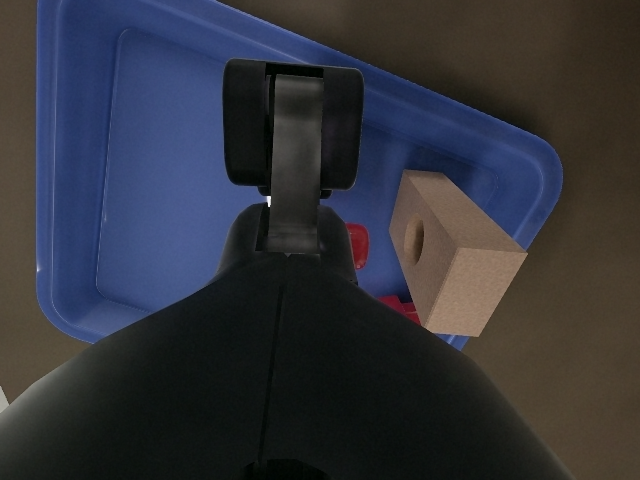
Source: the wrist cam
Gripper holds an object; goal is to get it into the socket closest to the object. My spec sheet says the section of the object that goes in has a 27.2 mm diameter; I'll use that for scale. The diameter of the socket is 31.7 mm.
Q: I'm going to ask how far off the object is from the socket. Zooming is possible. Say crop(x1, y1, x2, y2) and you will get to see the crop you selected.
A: crop(340, 200, 490, 350)
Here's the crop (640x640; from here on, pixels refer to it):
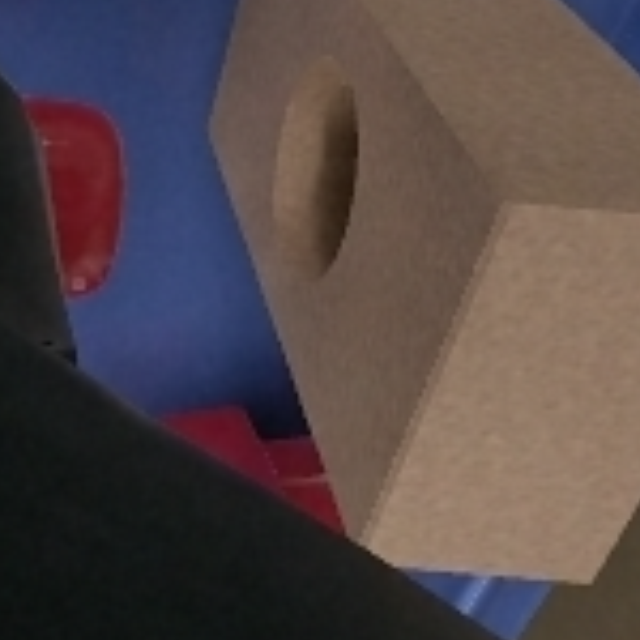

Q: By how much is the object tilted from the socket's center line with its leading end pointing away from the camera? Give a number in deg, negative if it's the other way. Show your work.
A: If it were straight, the object would be seen about 80° from end-on
It's seen about 79° from end-on
Its rear end leans 80 - 79 = 1° closer to the camera, so its leading end points farther from the camera
=> 1

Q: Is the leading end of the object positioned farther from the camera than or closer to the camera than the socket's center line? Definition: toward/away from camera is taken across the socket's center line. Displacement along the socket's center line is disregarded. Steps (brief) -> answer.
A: Leading end at [111, 203], socket at [312, 171]
Gap along the axis ≈ 28.1 mm
Pushed straight in, it lands at [317, 221]
Its miss has a component of 9.7 px closer to the camera
Scale that way ≈ 2.59 px/mm
Offset = 9.7 / 2.59 = 3.7 mm
=> Closer

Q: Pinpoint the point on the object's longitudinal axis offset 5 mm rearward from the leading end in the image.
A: [74, 200]

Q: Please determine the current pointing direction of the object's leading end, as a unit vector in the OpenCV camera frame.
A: [1.00, 0.07, 0.03]

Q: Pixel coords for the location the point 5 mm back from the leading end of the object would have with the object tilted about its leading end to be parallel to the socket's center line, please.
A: [74, 199]

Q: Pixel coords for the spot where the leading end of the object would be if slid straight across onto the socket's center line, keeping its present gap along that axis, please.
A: [110, 153]

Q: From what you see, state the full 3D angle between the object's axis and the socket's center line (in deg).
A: 2
